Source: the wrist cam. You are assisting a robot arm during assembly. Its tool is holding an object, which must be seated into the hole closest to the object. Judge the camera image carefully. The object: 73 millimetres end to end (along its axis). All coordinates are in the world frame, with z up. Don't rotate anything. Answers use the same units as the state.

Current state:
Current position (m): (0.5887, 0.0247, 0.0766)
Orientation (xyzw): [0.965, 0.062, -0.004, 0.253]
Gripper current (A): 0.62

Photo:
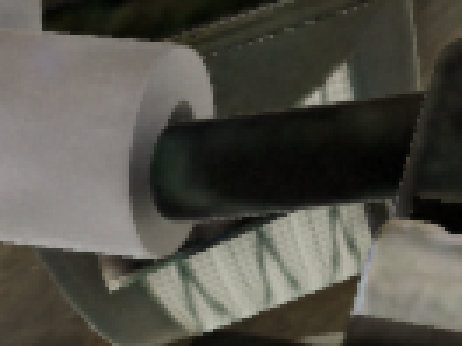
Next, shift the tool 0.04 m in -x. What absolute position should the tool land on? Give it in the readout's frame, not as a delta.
(0.5487, 0.0247, 0.0766)
